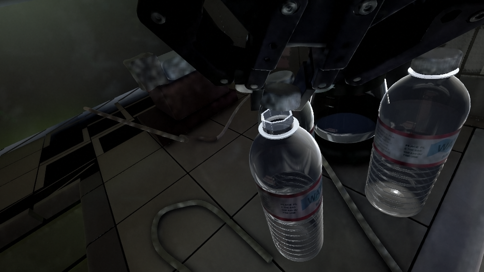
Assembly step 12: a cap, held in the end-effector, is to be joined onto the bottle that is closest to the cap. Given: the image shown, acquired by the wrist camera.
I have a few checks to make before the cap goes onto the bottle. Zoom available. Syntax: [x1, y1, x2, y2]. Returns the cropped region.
[220, 50, 320, 150]
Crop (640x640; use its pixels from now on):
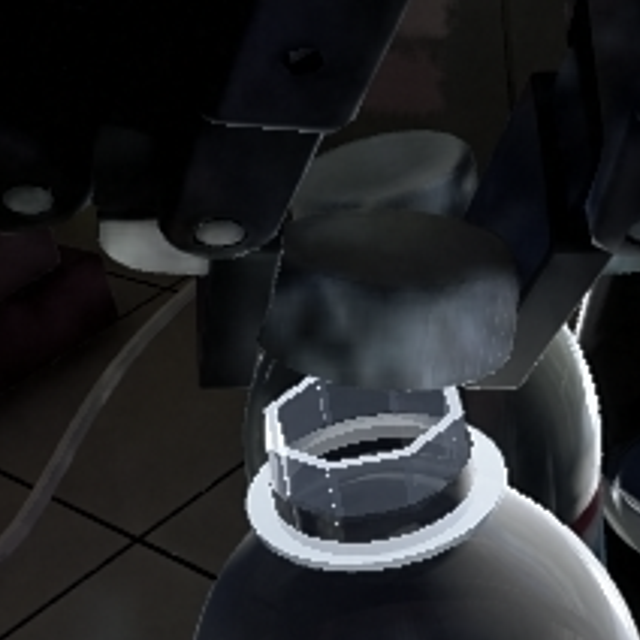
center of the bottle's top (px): (359, 410)
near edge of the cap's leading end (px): (393, 393)
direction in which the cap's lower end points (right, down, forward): [0.00, 0.84, 0.54]
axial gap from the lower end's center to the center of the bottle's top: 7.1 mm
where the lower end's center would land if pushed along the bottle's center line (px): (388, 389)

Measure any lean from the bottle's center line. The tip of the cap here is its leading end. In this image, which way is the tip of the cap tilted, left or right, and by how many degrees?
Left, 14.0 degrees

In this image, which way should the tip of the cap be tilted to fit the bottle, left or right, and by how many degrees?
Right, 14.0 degrees

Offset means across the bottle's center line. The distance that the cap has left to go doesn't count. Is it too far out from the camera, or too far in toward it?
Too far out from the camera, 3.5 mm.

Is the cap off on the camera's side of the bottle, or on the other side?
the other side

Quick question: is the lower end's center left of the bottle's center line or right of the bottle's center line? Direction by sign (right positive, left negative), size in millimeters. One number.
+3.7

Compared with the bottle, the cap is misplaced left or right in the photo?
Right

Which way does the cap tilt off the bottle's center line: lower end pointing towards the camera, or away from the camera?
towards
